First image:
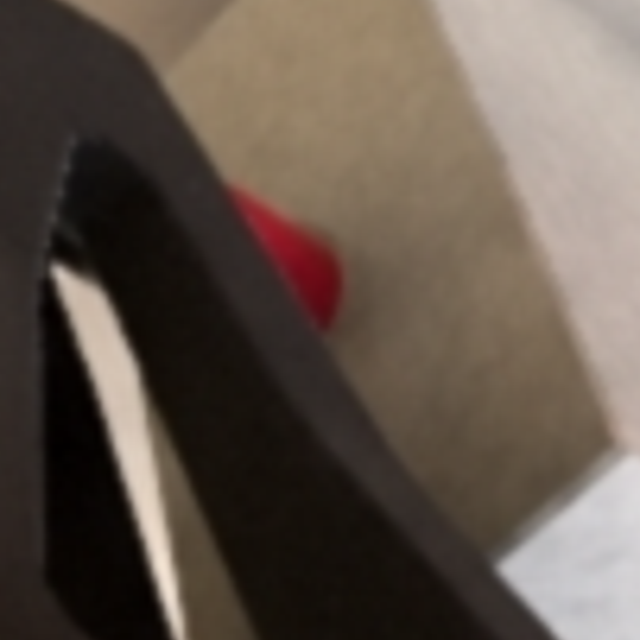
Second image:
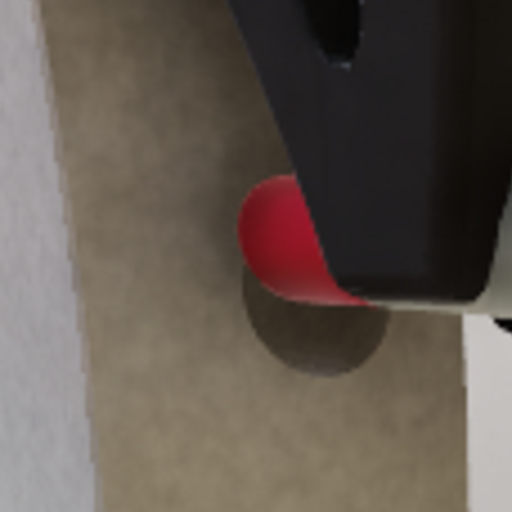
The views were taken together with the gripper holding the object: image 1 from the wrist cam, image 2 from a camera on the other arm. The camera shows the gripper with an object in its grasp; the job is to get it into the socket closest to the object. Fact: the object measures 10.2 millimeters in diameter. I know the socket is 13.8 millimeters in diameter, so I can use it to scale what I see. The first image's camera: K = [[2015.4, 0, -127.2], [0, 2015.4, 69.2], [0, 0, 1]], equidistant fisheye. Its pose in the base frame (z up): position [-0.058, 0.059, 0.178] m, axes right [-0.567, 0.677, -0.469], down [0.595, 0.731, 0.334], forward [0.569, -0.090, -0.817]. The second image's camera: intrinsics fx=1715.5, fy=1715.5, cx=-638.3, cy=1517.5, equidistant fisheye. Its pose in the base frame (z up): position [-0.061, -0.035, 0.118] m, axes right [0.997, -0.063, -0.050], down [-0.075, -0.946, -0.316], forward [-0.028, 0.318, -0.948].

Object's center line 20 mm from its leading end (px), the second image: [419, 238]
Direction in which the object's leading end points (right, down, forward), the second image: [0.03, -0.63, 0.78]
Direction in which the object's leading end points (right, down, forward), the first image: [0.79, 0.46, 0.40]
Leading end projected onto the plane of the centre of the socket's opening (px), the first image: [312, 322]
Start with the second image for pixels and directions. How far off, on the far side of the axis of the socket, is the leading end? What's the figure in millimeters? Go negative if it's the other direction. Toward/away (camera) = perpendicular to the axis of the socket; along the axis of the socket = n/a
-3.2
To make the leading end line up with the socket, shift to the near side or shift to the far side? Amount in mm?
3.2 mm to the far side
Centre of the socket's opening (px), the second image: [318, 293]
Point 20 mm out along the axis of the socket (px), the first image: [53, 184]
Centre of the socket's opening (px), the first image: [273, 306]
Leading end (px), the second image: [287, 239]
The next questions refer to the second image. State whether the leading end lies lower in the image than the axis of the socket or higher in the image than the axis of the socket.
Higher
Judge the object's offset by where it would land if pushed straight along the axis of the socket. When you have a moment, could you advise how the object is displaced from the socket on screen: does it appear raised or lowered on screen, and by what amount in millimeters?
Raised, 4.3 mm
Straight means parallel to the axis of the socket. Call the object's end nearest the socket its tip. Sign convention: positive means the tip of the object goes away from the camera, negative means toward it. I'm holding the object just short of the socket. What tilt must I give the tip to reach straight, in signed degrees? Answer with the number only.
-3
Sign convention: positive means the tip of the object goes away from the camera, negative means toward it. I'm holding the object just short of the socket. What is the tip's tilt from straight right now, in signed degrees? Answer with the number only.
3
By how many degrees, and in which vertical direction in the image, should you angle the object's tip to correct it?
2° up
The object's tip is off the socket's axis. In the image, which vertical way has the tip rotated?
Down
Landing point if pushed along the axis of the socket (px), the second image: [281, 238]
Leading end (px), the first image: [302, 316]
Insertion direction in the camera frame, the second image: [-0.03, -0.65, 0.76]
